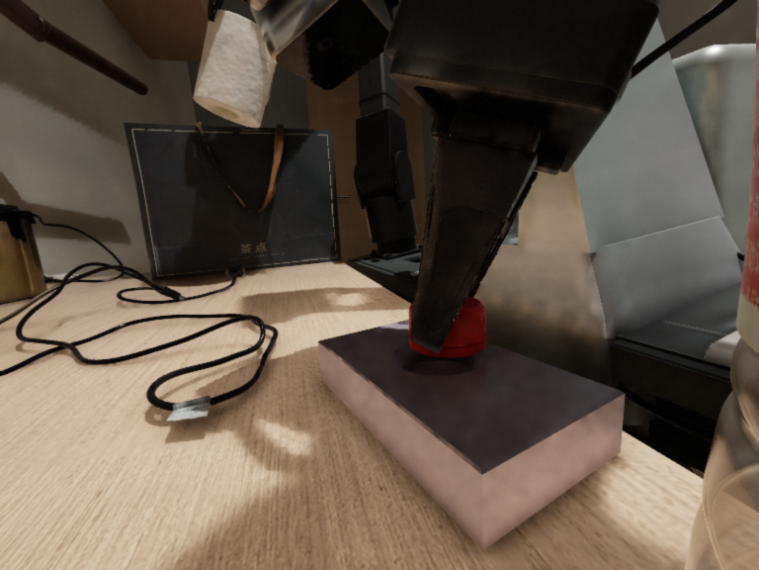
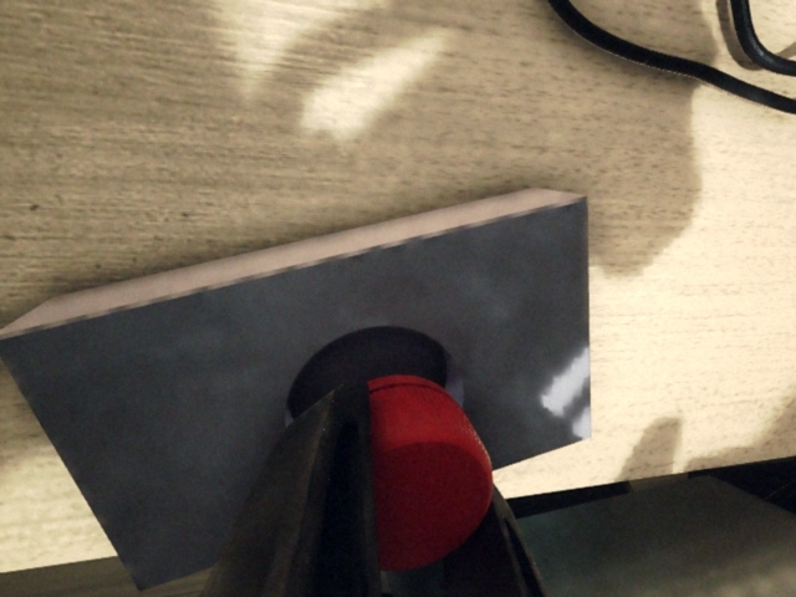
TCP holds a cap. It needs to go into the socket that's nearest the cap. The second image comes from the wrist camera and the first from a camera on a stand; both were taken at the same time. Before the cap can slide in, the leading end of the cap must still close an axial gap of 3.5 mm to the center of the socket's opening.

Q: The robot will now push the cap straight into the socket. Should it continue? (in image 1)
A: No. Shift the cap 4 mm to the left and 4 mm toward the viewer. Then slide it straight in.
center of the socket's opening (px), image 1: (437, 354)
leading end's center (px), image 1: (447, 342)
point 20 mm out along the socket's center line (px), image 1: (435, 306)
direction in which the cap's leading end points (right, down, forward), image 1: [0.07, 0.98, 0.19]
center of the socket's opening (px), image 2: (378, 410)
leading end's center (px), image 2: (391, 443)
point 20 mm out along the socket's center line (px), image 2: (403, 480)
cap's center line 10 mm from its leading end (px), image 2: (404, 479)
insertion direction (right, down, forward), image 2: [-0.24, -0.32, 0.92]
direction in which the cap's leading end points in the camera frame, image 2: [-0.24, -0.31, 0.92]
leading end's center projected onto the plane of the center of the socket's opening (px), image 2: (387, 432)
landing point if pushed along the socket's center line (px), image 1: (447, 350)
